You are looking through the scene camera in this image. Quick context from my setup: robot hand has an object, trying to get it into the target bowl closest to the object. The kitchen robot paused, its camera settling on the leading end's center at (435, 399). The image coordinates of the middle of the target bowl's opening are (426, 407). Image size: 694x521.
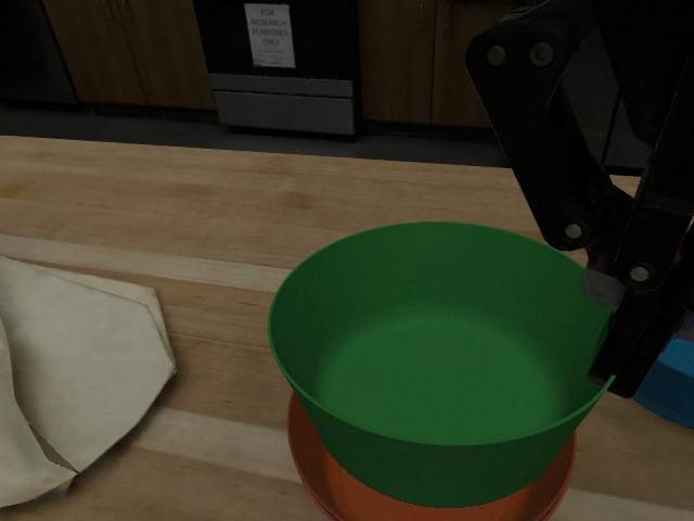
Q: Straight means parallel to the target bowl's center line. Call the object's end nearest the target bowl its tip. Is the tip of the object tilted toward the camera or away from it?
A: toward
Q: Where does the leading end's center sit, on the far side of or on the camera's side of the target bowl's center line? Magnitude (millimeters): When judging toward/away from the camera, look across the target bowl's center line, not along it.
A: Camera's side, 6.9 mm
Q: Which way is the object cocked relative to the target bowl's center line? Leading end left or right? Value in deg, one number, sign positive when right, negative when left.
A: +1
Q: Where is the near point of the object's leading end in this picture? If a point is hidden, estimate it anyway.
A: (431, 509)
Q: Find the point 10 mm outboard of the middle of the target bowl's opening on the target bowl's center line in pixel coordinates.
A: (427, 393)
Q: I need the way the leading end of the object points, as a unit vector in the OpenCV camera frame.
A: [0.07, 0.84, 0.54]
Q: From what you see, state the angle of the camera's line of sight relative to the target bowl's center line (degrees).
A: 36°
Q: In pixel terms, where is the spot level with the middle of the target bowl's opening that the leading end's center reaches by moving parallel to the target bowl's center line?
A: (434, 422)
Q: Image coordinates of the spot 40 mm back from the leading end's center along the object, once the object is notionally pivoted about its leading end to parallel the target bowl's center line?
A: (438, 328)
